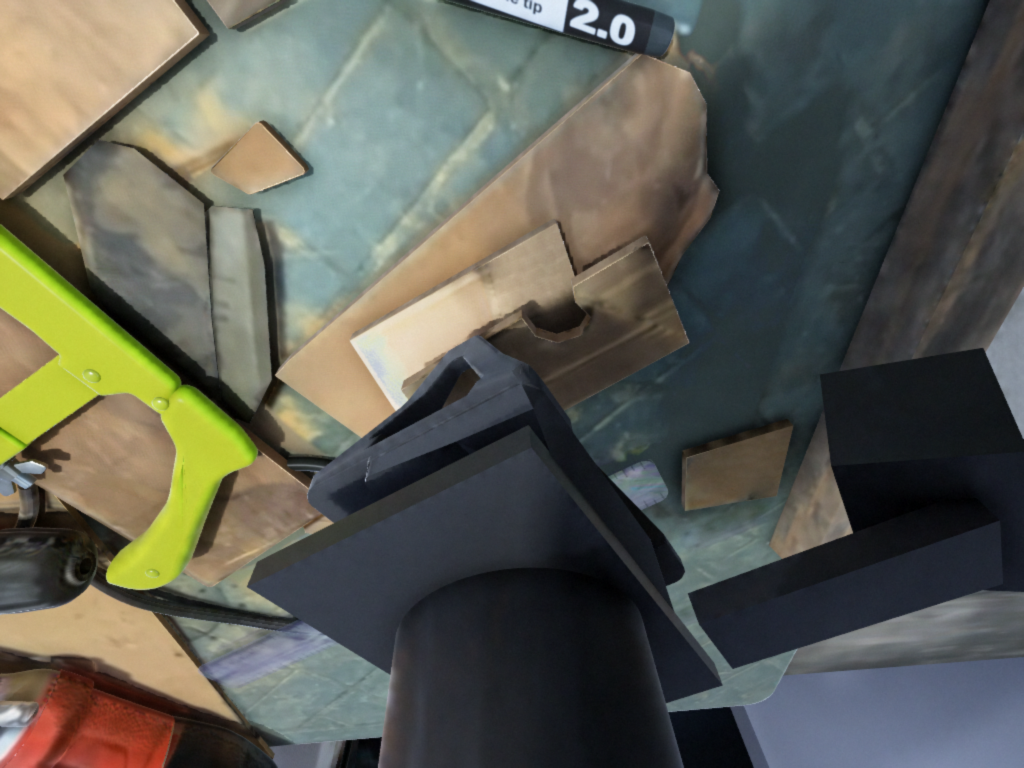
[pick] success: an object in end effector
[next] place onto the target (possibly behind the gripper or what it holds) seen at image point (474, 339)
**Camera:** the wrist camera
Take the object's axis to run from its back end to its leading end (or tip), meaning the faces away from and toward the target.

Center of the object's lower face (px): (541,359)
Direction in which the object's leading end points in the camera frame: [-0.09, -0.55, 0.83]
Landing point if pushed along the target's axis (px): (536,338)
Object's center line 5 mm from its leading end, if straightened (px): (542,365)
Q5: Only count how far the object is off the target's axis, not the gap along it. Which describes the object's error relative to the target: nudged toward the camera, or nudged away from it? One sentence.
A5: It's nudged away from the camera.
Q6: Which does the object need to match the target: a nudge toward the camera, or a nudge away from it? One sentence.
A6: It needs a nudge toward the camera.
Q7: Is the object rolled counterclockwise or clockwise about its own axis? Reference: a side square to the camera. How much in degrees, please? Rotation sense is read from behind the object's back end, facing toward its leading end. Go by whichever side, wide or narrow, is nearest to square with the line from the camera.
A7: Counterclockwise, 17°
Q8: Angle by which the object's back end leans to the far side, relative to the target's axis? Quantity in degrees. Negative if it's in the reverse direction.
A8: 0
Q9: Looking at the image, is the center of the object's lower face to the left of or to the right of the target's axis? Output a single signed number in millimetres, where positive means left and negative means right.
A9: -25.9
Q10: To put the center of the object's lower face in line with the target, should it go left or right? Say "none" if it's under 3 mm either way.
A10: Left
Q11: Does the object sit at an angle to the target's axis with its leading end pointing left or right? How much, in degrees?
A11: Left, 1°
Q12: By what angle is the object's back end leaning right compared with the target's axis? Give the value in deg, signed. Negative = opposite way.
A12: +1
